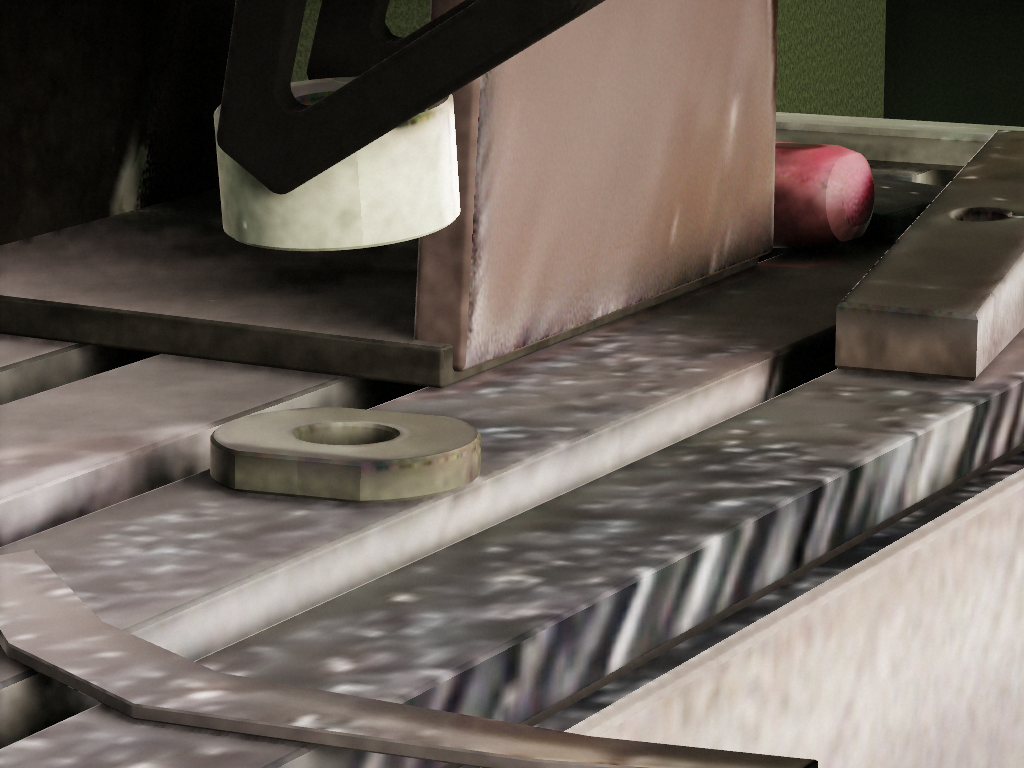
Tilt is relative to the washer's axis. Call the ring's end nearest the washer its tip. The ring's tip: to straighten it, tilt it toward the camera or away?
Toward, by 5°.
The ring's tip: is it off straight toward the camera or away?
Away, by 5°.
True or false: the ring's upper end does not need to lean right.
false
